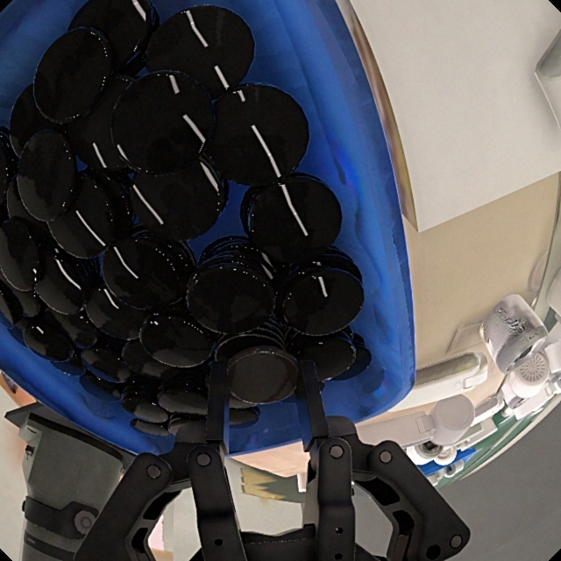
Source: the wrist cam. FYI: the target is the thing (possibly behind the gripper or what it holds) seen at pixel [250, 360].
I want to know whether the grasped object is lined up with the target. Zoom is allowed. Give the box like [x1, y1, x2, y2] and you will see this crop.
[200, 290, 330, 420]
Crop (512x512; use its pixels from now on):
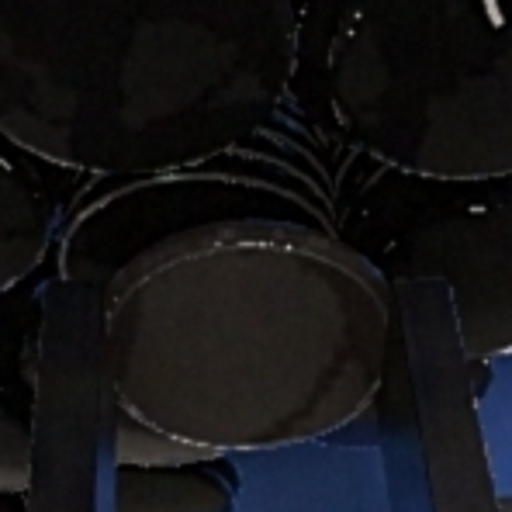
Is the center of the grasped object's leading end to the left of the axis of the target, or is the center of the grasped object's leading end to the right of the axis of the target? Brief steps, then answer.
Leading end at [247, 336], target at [201, 278]
Gap along the axis ≈ 9.5 mm
Pushed straight on, it lands at [242, 274]
Its miss has a component of 41.8 px to the right
Scale that way ≈ 7.95 px/mm
Offset = 41.8 / 7.95 = 5.3 mm
Final answer: Right
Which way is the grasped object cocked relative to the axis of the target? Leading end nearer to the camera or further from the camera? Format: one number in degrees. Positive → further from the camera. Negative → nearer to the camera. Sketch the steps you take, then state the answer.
If it were straight, the grasped object would be seen about 55° from end-on
It's seen about 44° from end-on
Its back end leans 55 - 44 = 11° nearer to the camera, so its leading end points further from the camera
Final answer: 11
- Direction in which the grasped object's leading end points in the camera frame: [-0.10, -0.40, 0.91]
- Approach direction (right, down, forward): [-0.10, -0.57, 0.81]
